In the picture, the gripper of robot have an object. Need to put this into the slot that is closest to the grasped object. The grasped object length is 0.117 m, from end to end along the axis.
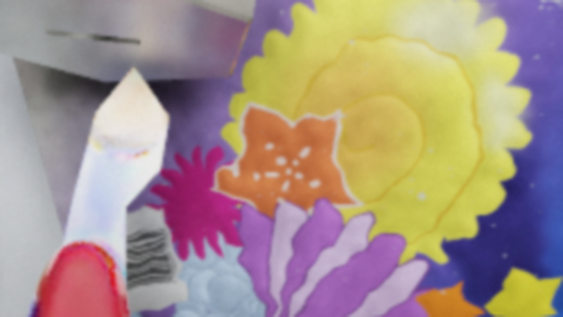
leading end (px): (134, 67)
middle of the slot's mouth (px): (92, 37)
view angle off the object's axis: 75 degrees
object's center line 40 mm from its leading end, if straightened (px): (96, 292)
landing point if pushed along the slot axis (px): (135, 60)
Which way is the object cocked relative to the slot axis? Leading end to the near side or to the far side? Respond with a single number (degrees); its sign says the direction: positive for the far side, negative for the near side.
-1
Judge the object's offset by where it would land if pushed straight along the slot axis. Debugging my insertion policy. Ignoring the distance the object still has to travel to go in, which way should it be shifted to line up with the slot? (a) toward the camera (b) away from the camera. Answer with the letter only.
a
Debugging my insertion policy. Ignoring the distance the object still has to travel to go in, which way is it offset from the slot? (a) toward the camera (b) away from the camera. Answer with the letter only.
b
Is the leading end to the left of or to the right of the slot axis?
right
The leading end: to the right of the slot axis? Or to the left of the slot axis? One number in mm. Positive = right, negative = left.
+7.9
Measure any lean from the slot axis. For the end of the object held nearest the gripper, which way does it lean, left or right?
right
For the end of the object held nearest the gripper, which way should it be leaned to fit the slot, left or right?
left
